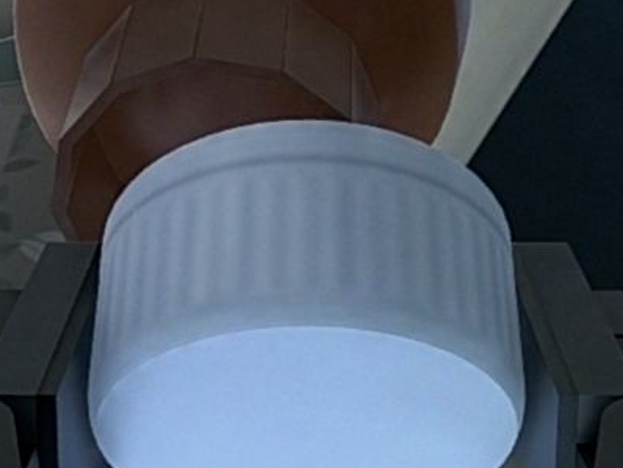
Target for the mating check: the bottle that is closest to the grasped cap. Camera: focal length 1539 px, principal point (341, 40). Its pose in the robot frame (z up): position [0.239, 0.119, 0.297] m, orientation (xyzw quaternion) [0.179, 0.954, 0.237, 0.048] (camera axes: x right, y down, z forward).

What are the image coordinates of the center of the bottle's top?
(214, 201)
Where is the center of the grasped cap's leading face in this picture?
(307, 238)
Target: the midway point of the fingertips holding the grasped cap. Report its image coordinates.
(308, 356)
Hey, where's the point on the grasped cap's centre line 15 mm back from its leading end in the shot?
(307, 377)
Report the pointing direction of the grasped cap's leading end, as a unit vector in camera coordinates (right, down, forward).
[-0.01, -0.75, 0.67]
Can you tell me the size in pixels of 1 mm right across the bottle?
10.0
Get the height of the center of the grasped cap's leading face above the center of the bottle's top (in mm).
6.9
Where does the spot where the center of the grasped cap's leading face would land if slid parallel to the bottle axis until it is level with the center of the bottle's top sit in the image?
(309, 198)
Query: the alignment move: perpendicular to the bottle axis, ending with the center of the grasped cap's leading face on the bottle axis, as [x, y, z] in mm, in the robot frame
[9.0, -3.1, 0.0]
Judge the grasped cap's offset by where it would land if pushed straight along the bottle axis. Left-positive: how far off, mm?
-9.4 mm
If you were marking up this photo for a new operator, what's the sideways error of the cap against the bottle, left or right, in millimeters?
Right, 9.4 mm
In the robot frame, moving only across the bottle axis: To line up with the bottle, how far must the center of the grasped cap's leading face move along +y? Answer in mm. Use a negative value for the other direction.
-3.1
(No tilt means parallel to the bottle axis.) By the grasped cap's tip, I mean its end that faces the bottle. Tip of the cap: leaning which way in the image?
Left
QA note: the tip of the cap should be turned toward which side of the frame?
Right
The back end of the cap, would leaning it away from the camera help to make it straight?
No
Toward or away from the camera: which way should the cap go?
Away from the camera
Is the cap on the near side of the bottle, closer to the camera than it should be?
Yes
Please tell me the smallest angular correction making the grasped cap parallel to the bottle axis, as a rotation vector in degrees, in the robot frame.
[19, -6, 0]
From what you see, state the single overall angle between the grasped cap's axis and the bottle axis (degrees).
20
